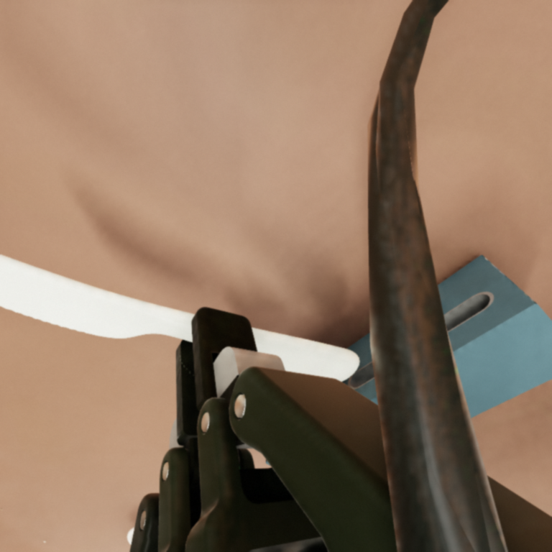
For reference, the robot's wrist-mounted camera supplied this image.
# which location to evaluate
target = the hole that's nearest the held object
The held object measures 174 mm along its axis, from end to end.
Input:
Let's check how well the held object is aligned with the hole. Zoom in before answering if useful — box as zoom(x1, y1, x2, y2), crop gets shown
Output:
zoom(250, 270, 460, 480)
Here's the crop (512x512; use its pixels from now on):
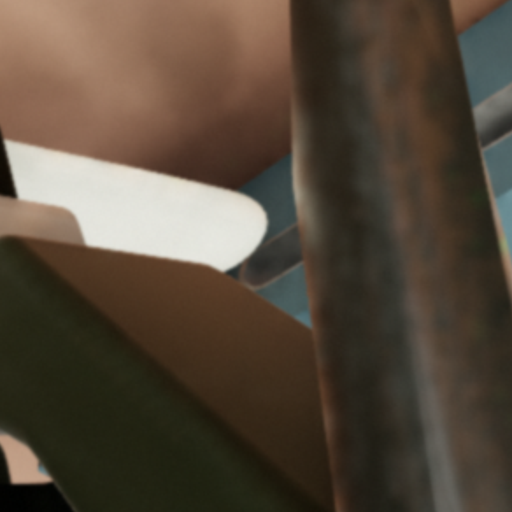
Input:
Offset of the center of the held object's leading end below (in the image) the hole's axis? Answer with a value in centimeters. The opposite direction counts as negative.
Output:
0.55
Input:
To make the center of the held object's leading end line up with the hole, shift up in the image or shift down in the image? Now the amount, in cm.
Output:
0.55 cm up
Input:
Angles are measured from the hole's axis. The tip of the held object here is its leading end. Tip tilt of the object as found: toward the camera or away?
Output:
As found, the tip is tilted 8° away from the camera.
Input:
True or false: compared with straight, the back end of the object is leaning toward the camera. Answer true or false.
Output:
true
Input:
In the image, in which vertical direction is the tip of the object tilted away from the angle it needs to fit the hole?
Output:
Up
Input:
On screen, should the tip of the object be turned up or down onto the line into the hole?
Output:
down
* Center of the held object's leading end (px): (248, 247)
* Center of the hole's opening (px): (292, 246)
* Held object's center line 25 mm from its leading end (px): (151, 221)
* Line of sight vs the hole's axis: 49 degrees
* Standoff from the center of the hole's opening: 0.82 cm
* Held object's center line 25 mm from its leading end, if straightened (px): (161, 182)
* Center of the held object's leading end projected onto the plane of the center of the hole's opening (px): (275, 267)
